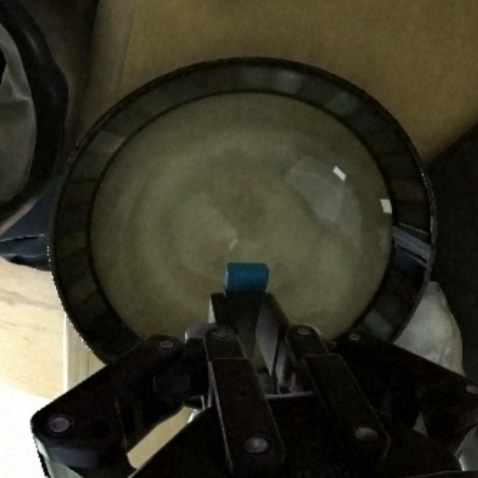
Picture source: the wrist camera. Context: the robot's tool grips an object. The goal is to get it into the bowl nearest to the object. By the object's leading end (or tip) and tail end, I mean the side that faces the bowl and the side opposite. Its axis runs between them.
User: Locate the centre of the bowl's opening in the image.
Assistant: (249, 279)
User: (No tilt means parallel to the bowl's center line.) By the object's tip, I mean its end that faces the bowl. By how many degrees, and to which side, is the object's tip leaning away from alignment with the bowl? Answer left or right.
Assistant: 3 degrees, left
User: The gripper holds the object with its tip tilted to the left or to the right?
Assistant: The tip is tilted to the left.
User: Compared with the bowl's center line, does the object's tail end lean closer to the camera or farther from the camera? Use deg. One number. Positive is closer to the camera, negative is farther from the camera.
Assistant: -4
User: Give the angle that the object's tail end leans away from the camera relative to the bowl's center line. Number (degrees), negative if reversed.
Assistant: 4
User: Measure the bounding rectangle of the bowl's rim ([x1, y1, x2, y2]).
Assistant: [53, 66, 431, 410]
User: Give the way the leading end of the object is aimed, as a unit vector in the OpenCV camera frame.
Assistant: [0.03, -0.52, 0.86]
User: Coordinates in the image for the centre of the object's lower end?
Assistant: (238, 324)
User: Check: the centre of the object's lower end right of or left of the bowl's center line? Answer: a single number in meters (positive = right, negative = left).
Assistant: -0.0075
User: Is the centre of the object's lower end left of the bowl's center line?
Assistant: yes
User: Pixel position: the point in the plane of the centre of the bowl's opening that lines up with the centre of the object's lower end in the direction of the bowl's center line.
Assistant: (237, 314)
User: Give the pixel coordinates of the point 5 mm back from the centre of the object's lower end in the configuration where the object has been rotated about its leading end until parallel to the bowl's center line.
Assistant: (238, 330)
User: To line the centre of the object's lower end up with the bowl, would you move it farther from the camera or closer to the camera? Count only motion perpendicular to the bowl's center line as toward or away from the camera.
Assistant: closer
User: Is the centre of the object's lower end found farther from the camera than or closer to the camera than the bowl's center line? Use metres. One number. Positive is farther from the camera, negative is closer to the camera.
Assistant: 0.0194
